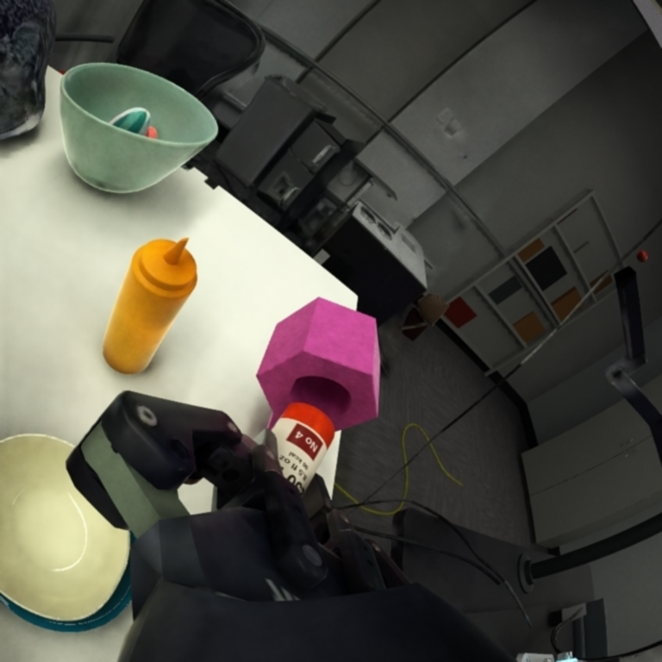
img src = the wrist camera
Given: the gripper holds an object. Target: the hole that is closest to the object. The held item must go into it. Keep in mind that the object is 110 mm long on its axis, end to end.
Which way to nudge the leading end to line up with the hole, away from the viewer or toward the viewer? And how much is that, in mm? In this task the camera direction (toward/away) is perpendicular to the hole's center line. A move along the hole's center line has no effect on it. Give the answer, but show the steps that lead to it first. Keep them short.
Leading end at [310, 420], hole at [318, 398]
Gap along the axis ≈ 9.3 mm
Pushed straight in, it lands at [312, 407]
Its miss has a component of 10.3 px away from the viewer
Scale that way ≈ 1.05 px/mm
Offset = 10.3 / 1.05 = 9.8 mm
Answer: 9.8 mm toward
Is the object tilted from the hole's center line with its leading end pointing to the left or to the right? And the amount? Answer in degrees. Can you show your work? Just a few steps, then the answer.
Leading end at [310, 420]
30 mm back along its center line: [285, 461]
If it were straight, that would be at [300, 467]
The difference has a component of 15.8 px to the left
At about 1.96 px/mm, that's 15.8 / 1.96 = 8.1 mm
Its rear end leans asin(8.1 / 30) = 16° that way, so its leading end points to the right
Answer: 16 degrees right
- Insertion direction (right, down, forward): [0.13, -0.63, 0.76]
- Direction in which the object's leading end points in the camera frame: [0.38, -0.53, 0.76]
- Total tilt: 16 degrees
